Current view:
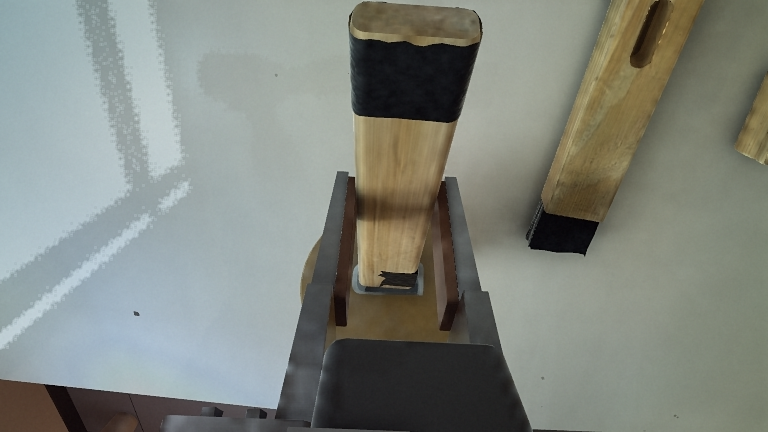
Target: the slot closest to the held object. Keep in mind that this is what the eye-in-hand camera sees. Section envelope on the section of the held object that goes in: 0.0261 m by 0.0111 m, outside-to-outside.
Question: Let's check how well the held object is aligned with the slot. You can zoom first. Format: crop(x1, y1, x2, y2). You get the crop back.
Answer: crop(270, 140, 480, 350)
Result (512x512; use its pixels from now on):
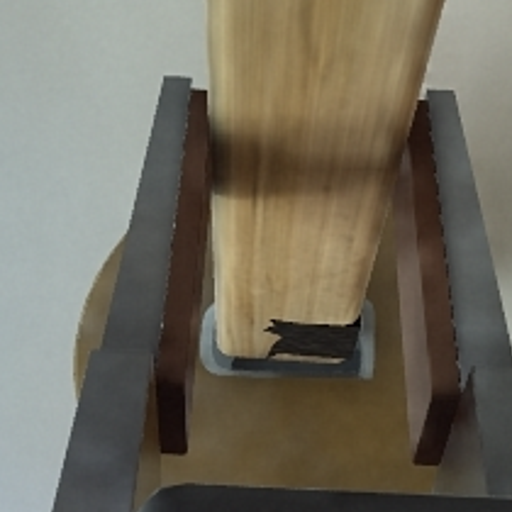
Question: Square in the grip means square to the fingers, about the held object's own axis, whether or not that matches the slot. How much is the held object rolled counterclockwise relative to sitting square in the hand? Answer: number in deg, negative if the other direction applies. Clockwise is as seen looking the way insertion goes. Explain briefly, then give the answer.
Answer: Across its leading end, its midline runs from x=217, y=332 to x=349, y=342
Square in the fingers, that would run from x=217, y=334 to x=349, y=340
So it's rolled about 1° clockwise
Answer: -1
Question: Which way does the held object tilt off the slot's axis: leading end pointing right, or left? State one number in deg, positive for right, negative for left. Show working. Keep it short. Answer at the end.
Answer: Leading end at x=283, y=337
50 mm back along its center line: x=297, y=215
If it were straight, that would be at x=251, y=206
The difference has a component of 42.2 px right
At about 6.56 px/mm, that's 42.2 / 6.56 = 6.4 mm
Its tail end leans asin(6.4 / 50) = 7° that way, so its leading end points left
Answer: -7
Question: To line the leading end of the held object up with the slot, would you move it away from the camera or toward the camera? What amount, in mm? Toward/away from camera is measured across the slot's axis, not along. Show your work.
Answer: Leading end at x=283, y=337, slot at x=286, y=336
Gap along the axis ≈ 3.1 mm
Pushed straight in, it lands at x=285, y=343
Its miss has a component of 6.7 px toward the camera
Scale that way ≈ 4.7 px/mm
Offset = 6.7 / 4.7 = 1.4 mm
Answer: 1.4 mm away
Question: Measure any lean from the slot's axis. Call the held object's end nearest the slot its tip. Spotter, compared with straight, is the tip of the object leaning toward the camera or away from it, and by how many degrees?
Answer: Away from the camera, 4°
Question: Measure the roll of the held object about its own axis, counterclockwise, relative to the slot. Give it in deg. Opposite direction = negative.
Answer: 0
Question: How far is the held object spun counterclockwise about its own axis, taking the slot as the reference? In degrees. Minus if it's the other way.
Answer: 0
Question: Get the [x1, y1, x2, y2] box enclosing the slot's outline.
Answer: [211, 303, 362, 372]
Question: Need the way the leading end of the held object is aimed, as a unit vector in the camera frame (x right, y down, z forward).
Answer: [-0.04, 0.50, 0.87]
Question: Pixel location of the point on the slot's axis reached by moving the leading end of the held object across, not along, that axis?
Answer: x=285, y=330
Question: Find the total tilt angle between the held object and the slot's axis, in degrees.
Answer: 8
